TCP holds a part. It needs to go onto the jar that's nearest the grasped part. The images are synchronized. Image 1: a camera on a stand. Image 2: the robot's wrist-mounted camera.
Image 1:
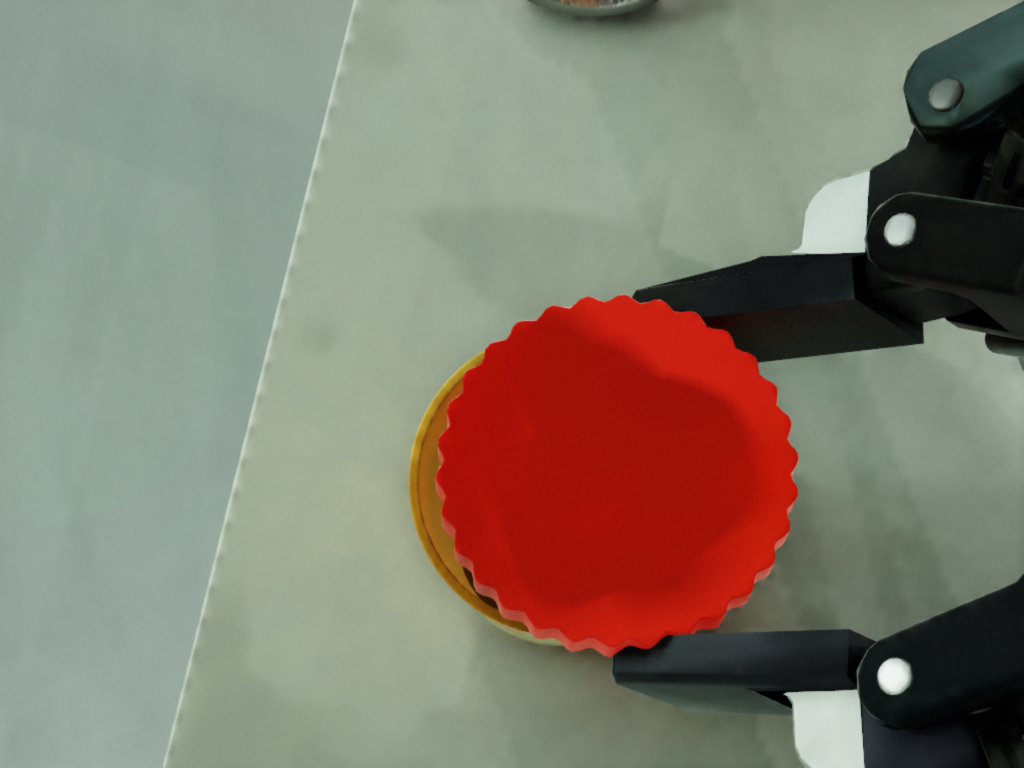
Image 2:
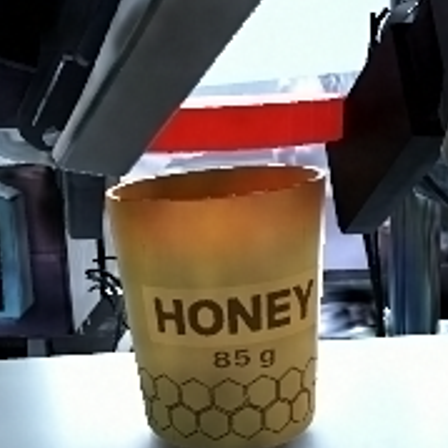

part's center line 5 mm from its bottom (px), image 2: (210, 114)
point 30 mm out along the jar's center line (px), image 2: (203, 30)

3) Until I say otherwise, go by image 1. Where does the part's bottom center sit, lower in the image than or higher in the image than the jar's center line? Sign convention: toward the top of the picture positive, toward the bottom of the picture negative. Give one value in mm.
-1.6

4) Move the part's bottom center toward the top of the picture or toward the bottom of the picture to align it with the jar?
up

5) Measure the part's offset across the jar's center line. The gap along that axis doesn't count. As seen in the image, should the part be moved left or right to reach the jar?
Left
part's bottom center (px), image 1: (615, 480)
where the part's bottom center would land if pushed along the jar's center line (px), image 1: (612, 491)
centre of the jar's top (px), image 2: (212, 180)
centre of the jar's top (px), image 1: (564, 480)
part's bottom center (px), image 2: (210, 140)
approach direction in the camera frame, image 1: [0.00, 0.22, 0.98]
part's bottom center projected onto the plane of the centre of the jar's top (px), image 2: (213, 185)
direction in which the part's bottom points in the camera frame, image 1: [0.00, 0.28, 0.96]
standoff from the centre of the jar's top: 8.8 mm

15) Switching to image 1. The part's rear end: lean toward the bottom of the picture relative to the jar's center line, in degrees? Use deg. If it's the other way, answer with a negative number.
-3

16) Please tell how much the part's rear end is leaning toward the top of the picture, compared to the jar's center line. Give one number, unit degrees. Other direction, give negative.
3
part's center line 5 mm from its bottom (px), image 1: (616, 471)
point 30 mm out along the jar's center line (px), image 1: (569, 439)

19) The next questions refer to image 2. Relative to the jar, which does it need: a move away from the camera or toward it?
away

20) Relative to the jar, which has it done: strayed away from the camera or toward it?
toward
